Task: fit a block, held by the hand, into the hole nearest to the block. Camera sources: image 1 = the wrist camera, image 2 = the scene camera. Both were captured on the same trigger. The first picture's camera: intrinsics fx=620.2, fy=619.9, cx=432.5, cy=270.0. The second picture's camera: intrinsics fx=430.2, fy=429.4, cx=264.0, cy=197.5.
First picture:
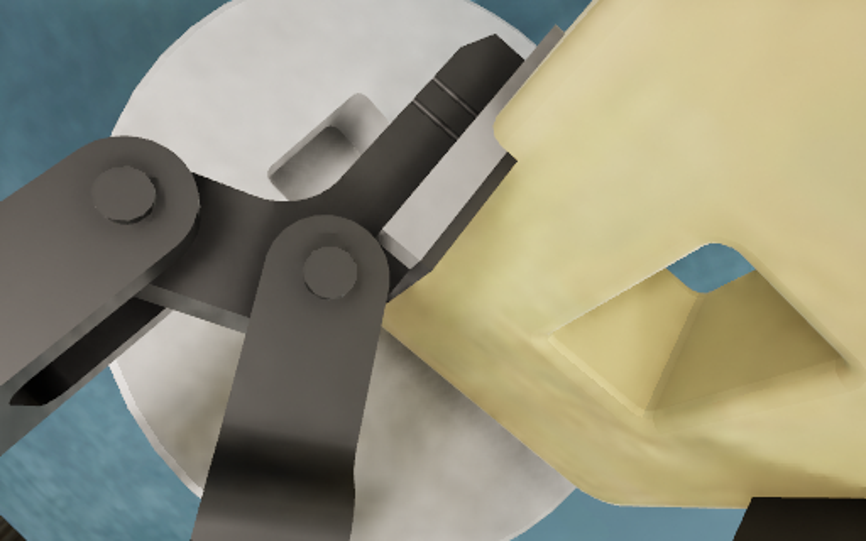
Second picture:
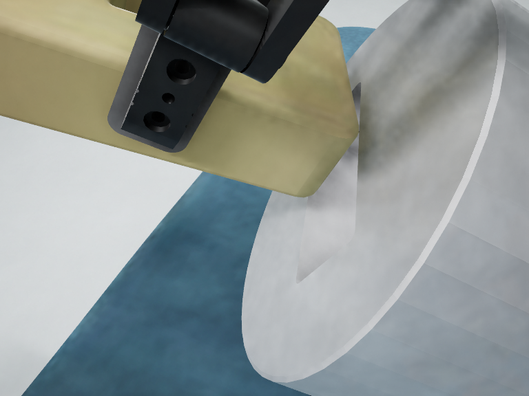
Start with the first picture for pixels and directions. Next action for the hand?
Tilt the block's back end 9.2° down in the image, pivoting on its leading end. Roll it 2.9° clockwise, as seen from its back end. Move the block 24.6 mm up in the image and 10.3 mm closer to the camera. Then guide it straight in.
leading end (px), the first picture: (502, 350)
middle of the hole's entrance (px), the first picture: (428, 253)
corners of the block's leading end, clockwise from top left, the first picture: (431, 214), (628, 386), (577, 493), (355, 307)
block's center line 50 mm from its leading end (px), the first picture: (662, 290)
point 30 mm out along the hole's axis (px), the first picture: (500, 225)
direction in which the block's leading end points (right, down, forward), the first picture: [-0.39, 0.30, 0.87]
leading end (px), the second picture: (330, 107)
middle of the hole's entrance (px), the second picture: (331, 173)
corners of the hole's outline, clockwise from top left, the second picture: (361, 79), (354, 237), (294, 286), (317, 134)
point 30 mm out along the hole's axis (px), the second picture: (251, 132)
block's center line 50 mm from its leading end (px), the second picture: (197, 58)
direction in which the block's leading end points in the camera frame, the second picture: [0.93, 0.27, 0.26]
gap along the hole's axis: 6.0 mm
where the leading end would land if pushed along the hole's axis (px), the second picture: (344, 115)
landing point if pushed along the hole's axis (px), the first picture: (488, 351)

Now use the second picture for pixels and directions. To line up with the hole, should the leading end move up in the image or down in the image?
down

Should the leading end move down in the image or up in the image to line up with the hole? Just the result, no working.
down
